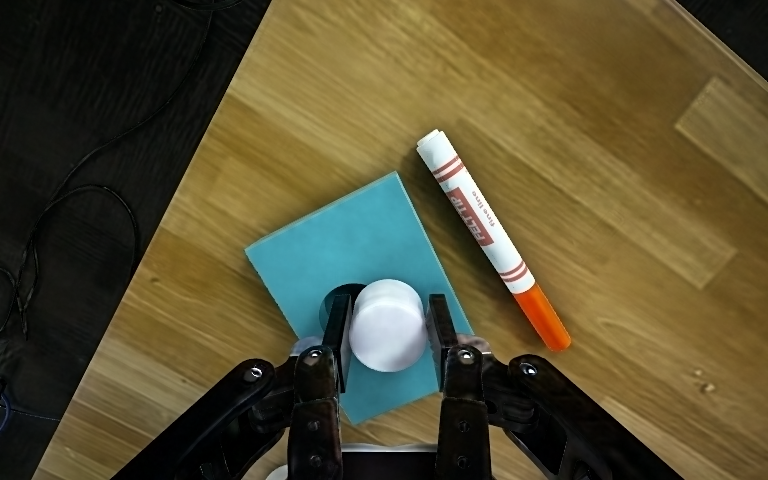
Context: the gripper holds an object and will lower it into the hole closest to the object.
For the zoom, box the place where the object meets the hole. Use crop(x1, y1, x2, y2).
crop(300, 200, 550, 450)
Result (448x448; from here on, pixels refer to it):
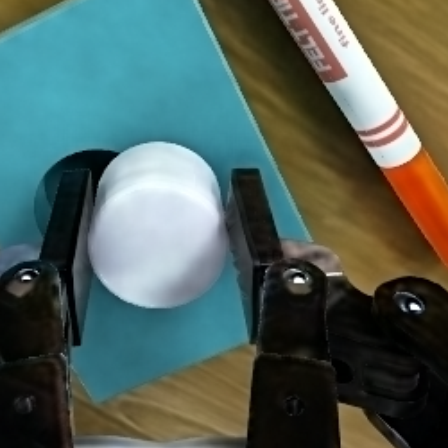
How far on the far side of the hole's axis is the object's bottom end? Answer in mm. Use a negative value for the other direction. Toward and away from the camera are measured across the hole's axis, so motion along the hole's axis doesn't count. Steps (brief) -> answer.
Leading end at (158, 199), hole at (98, 210)
Gap along the axis ≈ 1.1 mm
Pushed straight in, it lands at (158, 197)
Its miss has a component of 17.8 px nearer to the camera
Scale that way ≈ 3.25 px/mm
Offset = 17.8 / 3.25 = 5.5 mm
=> -5.5
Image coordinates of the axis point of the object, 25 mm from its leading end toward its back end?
(157, 248)
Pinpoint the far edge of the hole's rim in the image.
(93, 267)
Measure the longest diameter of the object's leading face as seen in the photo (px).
124 px
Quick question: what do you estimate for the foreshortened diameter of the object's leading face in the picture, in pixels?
113 px
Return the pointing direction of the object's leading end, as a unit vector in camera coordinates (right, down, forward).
[0.02, -0.25, 0.97]
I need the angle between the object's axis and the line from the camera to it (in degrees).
26 degrees
